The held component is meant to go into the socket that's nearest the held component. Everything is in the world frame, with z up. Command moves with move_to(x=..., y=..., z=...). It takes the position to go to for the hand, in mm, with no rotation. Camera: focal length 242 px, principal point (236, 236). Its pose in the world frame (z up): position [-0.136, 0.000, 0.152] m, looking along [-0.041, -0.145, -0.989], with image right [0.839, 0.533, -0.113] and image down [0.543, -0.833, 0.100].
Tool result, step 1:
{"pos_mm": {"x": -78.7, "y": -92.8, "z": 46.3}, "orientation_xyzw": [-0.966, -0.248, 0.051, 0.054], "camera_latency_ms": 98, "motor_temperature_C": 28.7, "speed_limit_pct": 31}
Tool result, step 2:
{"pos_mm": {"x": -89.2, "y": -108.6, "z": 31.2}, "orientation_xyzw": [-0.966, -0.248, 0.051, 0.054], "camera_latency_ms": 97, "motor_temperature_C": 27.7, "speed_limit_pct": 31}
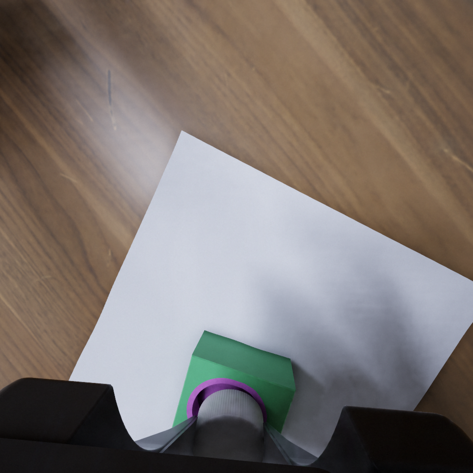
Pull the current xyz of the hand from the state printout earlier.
{"x": -89.2, "y": -108.6, "z": 31.2}

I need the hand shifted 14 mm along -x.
move_to(x=-103.2, y=-108.6, z=31.2)
